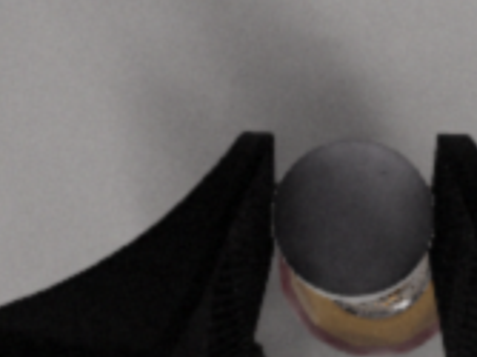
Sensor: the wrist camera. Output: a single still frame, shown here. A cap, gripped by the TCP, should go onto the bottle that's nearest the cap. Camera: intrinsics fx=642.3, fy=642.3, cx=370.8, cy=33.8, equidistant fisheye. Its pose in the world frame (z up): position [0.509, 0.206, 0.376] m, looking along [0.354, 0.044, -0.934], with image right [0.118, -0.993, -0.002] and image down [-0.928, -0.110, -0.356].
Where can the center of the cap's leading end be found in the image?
[354, 227]
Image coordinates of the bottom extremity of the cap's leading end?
[353, 302]
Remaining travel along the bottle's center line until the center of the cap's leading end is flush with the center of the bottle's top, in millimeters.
Hard to tell from nearly end-on: about 12 to 28 mm. A look from the side would help.
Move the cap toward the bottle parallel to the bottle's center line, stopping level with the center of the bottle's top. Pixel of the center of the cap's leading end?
[357, 234]
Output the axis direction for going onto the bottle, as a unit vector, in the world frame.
[0.00, 0.00, -1.00]
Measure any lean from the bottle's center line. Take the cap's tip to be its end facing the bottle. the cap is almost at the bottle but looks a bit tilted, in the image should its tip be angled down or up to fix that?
its tip should be angled up.
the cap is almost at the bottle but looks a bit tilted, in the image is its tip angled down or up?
its tip is angled down.
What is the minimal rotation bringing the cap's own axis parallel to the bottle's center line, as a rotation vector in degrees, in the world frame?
[1, -8, 0]
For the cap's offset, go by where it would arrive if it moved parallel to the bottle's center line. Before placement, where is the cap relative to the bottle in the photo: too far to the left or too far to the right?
It's too far to the left.
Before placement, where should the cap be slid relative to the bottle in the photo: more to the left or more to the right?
It should be slid more to the right.
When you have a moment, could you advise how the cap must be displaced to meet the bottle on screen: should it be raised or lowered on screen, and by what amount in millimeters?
Lowered, 5.9 mm
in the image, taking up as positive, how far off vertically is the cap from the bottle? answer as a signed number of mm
+5.9 mm
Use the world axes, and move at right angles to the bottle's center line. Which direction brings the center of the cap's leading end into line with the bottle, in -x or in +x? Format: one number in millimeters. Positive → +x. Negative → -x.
-5.4
